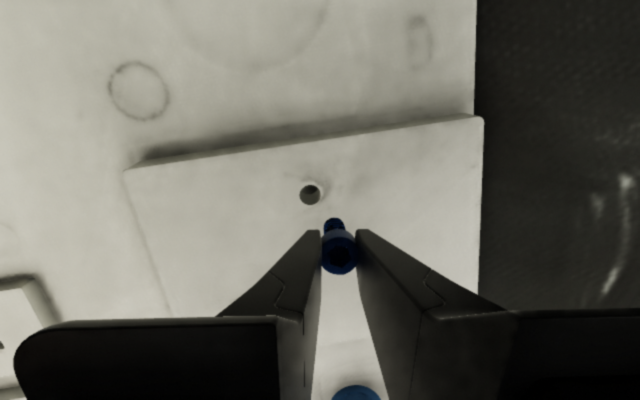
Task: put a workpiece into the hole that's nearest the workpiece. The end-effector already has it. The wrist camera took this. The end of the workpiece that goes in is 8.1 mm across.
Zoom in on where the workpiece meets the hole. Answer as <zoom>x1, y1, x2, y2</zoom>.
<zoom>270, 170, 390, 290</zoom>
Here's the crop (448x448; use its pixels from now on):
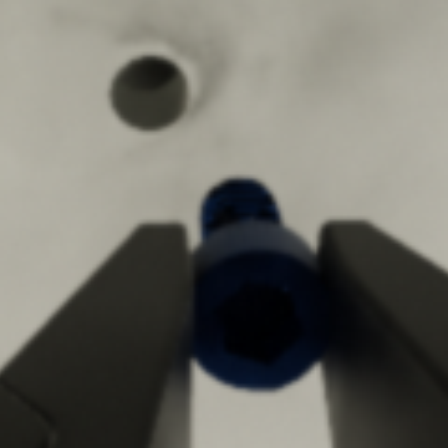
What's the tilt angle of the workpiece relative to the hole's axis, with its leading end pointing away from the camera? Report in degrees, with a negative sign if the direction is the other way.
6.9
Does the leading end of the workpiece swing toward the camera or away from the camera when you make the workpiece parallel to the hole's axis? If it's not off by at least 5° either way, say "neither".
toward
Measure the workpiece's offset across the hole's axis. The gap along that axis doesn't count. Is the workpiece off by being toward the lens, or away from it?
Away from the lens, 8.1 mm.
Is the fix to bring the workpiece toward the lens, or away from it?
Toward the lens, 8.1 mm.
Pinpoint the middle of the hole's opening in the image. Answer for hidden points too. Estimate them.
[150, 93]
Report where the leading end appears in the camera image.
[238, 213]
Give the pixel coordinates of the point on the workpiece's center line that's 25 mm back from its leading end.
[256, 308]
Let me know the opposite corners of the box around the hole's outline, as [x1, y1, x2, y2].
[111, 56, 188, 130]
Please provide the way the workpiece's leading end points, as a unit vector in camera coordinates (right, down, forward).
[-0.02, -0.24, 0.97]
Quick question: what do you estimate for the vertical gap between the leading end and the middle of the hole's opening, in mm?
18.3 mm
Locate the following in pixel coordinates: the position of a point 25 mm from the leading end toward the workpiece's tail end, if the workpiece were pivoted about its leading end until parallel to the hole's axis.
[269, 338]
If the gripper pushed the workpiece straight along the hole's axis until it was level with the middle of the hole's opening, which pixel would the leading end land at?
[222, 146]
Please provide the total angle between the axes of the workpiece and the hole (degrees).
7.1°
